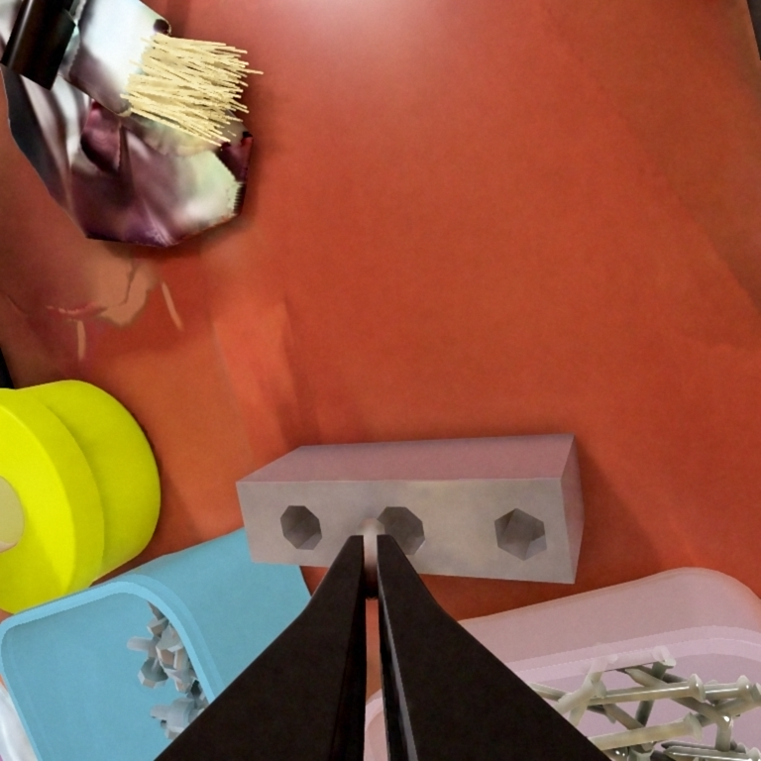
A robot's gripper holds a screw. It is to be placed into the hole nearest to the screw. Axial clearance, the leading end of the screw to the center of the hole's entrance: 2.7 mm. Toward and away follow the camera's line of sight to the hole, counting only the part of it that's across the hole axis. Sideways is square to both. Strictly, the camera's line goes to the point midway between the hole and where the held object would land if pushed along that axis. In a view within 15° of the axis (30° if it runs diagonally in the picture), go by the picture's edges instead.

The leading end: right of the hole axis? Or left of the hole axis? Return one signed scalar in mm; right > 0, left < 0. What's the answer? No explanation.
-5.4

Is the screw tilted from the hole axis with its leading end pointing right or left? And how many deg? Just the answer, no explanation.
11° left

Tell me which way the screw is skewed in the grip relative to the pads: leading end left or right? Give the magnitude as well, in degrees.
0°

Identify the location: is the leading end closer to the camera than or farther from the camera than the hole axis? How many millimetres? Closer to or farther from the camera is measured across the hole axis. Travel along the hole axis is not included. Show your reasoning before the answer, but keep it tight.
Leading end at (370, 531), hole at (400, 530)
Gap along the axis ≈ 2.7 mm
Pushed straight in, it lands at (374, 527)
Its miss has a component of 15.2 px farther from the camera
Scale that way ≈ 3.15 px/mm
Offset = 15.2 / 3.15 = 4.8 mm
Answer: 4.8 mm farther

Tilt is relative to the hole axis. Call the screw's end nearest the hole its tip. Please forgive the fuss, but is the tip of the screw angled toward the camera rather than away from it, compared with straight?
No

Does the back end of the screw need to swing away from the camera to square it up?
Yes
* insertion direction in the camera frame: [0.41, -0.19, 0.89]
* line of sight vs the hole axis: 34°
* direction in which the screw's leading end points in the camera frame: [-0.02, 0.02, 1.00]
